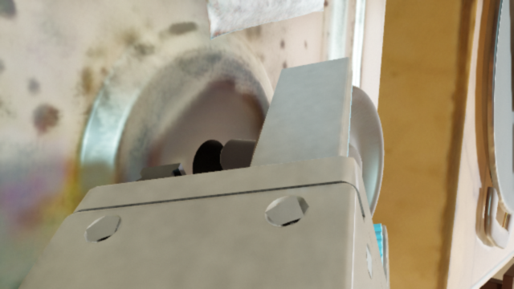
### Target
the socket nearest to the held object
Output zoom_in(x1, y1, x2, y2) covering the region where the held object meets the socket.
zoom_in(160, 90, 280, 210)
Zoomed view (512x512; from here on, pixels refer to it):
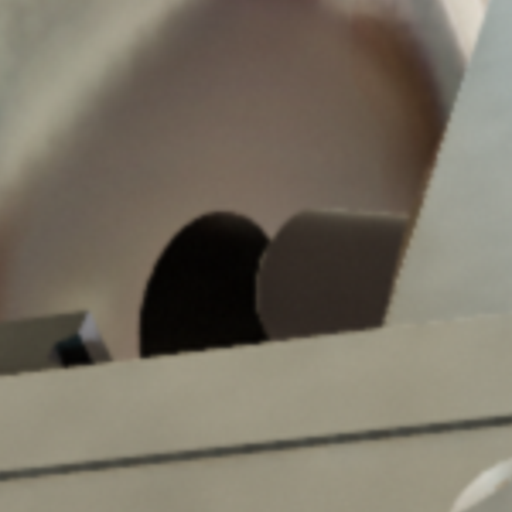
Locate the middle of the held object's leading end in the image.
(302, 282)
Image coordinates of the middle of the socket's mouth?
(214, 319)
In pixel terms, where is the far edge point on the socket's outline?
(284, 330)
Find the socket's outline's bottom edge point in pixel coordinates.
(196, 428)
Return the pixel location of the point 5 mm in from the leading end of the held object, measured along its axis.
(342, 289)
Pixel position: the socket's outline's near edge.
(140, 308)
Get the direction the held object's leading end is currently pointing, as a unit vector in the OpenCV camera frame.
[-0.79, -0.12, 0.60]
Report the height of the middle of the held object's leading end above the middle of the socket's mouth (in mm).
8.4 mm
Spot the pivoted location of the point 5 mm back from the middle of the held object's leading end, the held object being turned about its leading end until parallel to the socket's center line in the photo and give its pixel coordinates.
(342, 289)
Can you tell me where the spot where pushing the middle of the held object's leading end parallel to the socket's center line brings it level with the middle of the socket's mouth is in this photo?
(237, 272)
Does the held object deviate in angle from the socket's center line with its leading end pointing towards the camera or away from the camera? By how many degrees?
0°
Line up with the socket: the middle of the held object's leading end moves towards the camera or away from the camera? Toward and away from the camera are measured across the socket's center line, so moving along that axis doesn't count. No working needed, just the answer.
Towards
